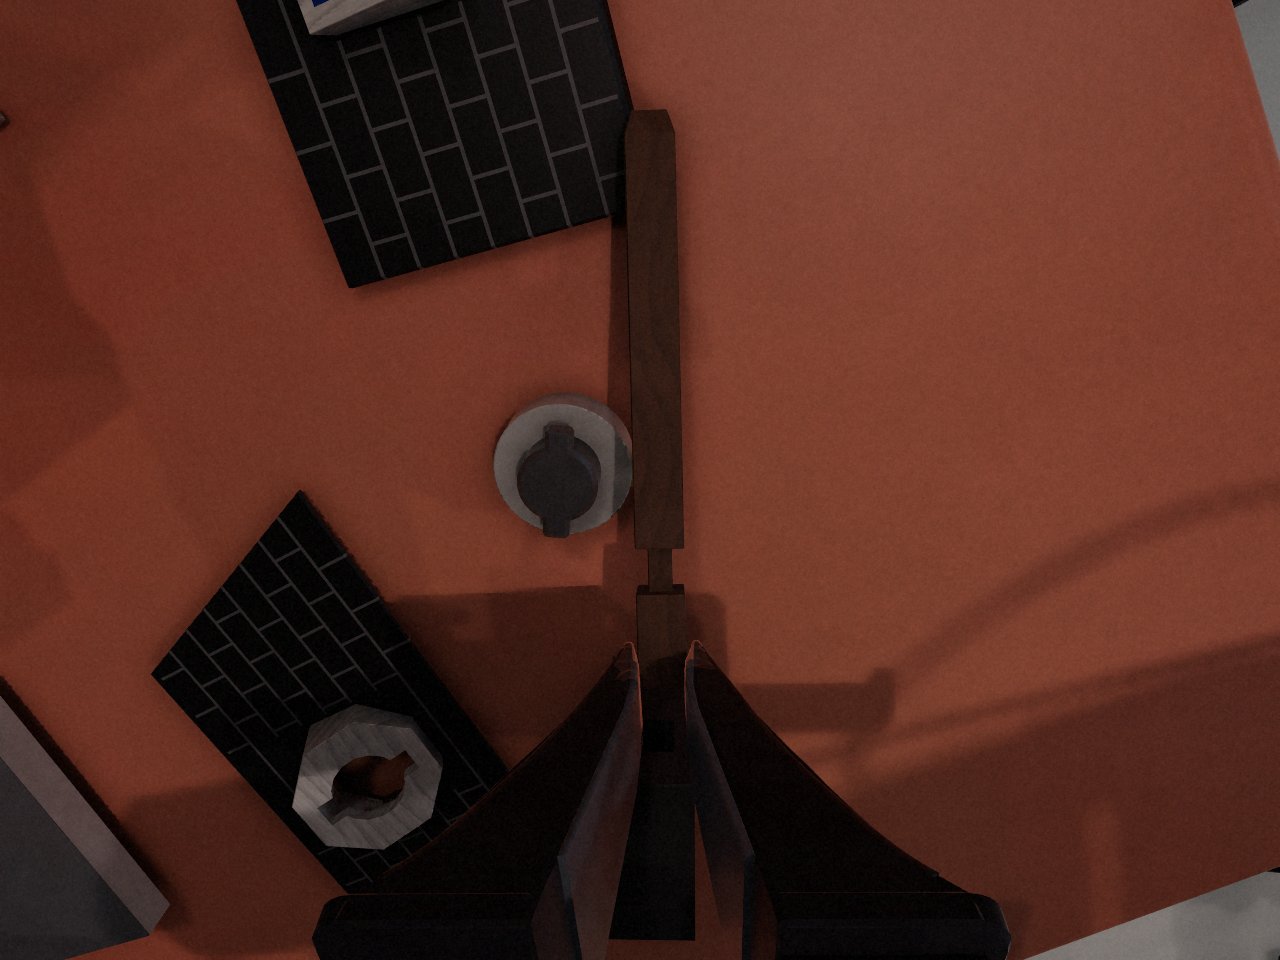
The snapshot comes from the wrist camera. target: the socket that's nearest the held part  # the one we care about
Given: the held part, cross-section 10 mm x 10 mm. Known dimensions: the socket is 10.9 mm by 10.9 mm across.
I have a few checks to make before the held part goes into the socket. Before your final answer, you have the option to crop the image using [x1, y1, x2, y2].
[410, 520, 850, 960]
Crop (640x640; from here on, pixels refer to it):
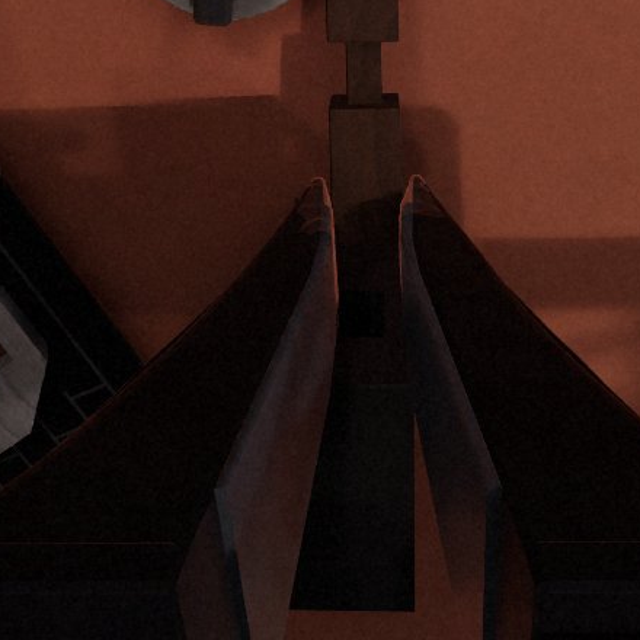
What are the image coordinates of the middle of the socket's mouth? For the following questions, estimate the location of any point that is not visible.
(349,313)
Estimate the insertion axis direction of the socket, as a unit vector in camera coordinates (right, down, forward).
[0.03, 0.93, 0.37]
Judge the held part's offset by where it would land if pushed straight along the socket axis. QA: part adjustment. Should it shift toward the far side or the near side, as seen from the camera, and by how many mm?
Far side, 9.3 mm
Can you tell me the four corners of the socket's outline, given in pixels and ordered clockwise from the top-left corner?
(317,291), (384,291), (384,337), (313,336)
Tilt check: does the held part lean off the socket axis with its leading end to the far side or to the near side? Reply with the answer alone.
near side
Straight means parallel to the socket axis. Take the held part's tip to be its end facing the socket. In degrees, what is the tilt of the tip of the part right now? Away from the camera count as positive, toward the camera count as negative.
-17.7°
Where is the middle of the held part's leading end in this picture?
(368,234)
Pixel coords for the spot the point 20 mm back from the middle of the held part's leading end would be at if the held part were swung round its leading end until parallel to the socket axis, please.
(365,113)
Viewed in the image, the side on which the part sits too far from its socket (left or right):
Right
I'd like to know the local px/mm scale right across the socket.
6.3
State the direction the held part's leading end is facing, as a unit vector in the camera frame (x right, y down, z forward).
[0.03, 1.00, 0.07]
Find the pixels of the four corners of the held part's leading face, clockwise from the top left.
(334,224), (402,223), (403,245), (332,246)
